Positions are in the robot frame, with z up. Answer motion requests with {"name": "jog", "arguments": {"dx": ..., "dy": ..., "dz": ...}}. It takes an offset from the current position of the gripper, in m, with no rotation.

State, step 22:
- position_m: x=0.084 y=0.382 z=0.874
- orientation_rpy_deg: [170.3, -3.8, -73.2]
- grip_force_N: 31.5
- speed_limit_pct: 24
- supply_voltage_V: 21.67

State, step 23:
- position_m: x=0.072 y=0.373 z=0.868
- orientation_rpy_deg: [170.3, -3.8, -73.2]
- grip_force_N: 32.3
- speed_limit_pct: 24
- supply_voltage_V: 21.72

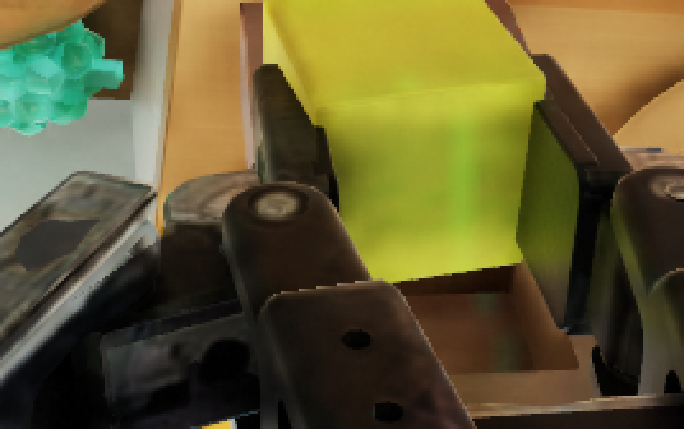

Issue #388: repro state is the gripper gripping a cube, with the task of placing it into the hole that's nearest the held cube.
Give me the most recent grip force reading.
32.3 N
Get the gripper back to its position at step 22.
{"name": "jog", "arguments": {"dx": 0.012, "dy": 0.009, "dz": 0.006}}
